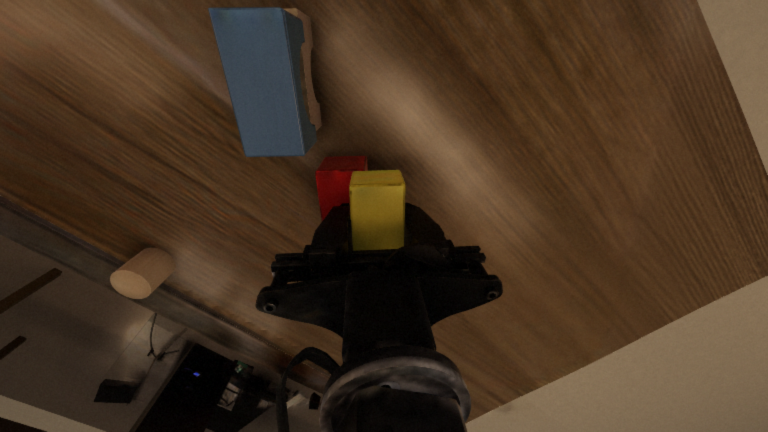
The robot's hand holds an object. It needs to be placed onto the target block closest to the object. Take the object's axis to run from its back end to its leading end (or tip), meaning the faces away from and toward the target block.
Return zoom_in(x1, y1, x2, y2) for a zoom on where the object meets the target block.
zoom_in(250, 120, 460, 330)
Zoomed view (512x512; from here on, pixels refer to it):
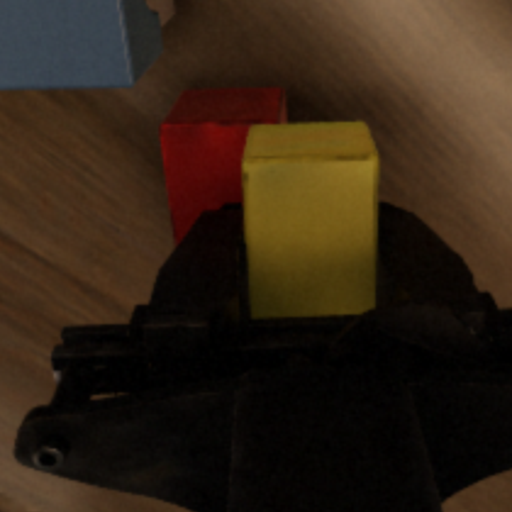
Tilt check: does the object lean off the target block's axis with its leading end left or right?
Left
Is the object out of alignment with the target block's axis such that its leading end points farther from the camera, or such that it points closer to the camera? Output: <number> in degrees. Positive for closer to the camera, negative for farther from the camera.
-5
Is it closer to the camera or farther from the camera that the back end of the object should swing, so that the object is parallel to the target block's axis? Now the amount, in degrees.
Farther, 5 degrees
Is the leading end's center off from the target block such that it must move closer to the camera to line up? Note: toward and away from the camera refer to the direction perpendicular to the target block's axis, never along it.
No
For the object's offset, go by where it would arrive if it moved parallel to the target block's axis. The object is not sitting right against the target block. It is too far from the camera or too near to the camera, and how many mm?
Too near to the camera, by 5.2 mm.
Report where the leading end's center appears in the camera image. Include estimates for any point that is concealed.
(308, 234)
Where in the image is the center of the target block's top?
(228, 230)
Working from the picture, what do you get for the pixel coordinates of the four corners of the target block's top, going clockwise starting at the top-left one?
(155, 122), (279, 119), (290, 323), (183, 324)
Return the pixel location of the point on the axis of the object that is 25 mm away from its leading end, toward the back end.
(313, 277)
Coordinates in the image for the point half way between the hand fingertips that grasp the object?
(309, 246)
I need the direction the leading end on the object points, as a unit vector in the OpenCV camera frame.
[-0.07, -0.39, 0.92]
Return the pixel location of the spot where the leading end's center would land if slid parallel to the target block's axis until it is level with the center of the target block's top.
(309, 225)
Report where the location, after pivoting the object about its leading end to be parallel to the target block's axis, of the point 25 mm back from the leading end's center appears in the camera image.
(306, 285)
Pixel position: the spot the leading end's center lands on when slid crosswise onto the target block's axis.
(225, 238)
